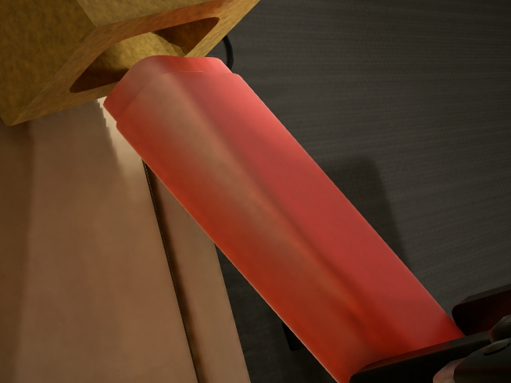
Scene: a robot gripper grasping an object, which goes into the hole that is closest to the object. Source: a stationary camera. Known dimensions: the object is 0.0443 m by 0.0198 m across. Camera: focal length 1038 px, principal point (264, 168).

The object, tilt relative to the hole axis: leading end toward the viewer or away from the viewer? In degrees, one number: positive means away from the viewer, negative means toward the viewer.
+7
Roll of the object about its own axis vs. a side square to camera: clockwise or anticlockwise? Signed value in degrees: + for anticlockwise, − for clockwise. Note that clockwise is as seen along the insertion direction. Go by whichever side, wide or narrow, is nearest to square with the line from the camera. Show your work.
Across its leading end, its midline runs from (143, 107) to (187, 55)
Square to the camera, that would run from (137, 105) to (192, 57)
So it's rolled about 23° anticlockwise
So: +23
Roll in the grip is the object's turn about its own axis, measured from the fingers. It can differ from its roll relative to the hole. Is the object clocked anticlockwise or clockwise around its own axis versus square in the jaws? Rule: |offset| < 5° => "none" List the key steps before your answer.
Across its leading end, its midline runs from (143, 107) to (187, 55)
Square in the fingers, that would run from (150, 106) to (180, 56)
So it's rolled about 18° clockwise
So: Clockwise
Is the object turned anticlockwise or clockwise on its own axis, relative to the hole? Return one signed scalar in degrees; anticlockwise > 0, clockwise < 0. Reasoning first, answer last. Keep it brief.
Across its leading end, its midline runs from (143, 107) to (187, 55)
Matched to the hole, that would run from (147, 106) to (182, 56)
So it's rolled about 13° clockwise
So: -13
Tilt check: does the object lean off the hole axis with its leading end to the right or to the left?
Left
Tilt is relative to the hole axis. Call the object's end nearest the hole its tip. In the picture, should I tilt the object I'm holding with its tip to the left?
No
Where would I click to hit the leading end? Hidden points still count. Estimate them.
(165, 81)
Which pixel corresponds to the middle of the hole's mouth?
(148, 53)
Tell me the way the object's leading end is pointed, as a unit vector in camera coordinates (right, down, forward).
[-0.64, -0.73, 0.24]
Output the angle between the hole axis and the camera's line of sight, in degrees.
74
